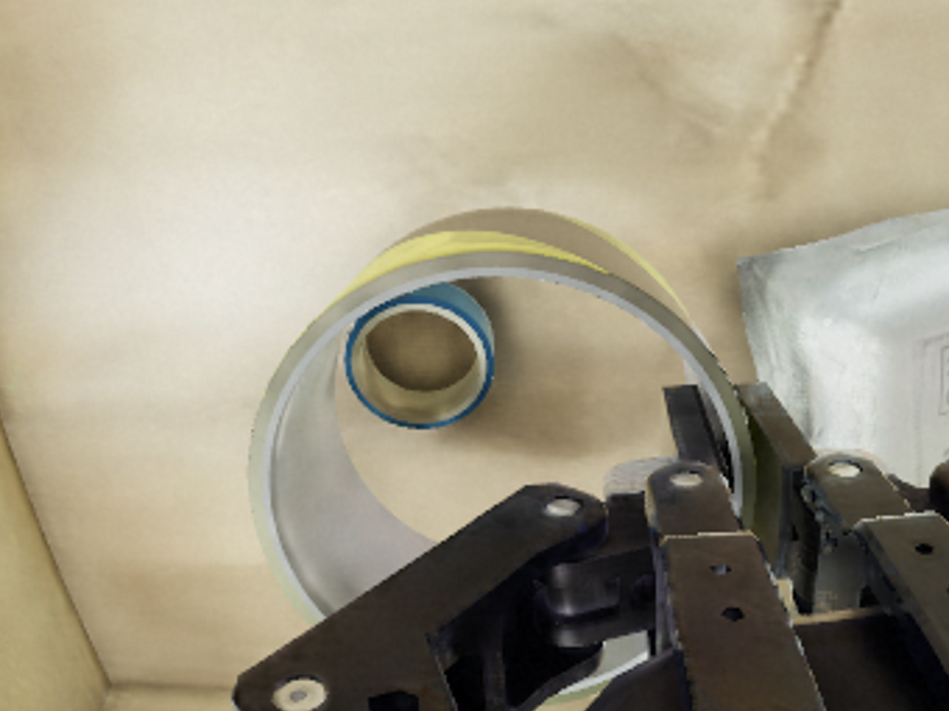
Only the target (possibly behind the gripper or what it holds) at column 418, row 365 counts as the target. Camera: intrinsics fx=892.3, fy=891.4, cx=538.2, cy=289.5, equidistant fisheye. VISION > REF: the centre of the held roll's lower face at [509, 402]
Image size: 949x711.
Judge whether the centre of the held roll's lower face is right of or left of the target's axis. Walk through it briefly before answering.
Leading end at [509, 402], target at [418, 365]
Gap along the axis ≈ 9.9 mm
Pushed straight on, it lands at [509, 381]
Its miss has a component of 91.5 px right
Scale that way ≈ 4.37 px/mm
Offset = 91.5 / 4.37 = 20.9 mm
=> Right

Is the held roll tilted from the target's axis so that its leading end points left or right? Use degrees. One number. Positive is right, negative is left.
4

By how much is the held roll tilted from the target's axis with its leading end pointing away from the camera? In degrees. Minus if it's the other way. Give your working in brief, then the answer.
If it were straight, the held roll would be seen about 30° from end-on
It's seen about 20° from end-on
Its tail end leans 30 - 20 = 10° closer to the camera, so its leading end points farther from the camera
=> 10

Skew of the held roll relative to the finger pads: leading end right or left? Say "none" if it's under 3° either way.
none
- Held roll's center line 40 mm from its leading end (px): [502, 477]
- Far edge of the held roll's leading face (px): [493, 572]
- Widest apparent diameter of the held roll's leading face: 387 px
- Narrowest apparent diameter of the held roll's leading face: 363 px
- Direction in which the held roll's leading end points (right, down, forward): [0.00, -0.21, 0.98]
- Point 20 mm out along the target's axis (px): [411, 410]
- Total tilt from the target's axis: 11°
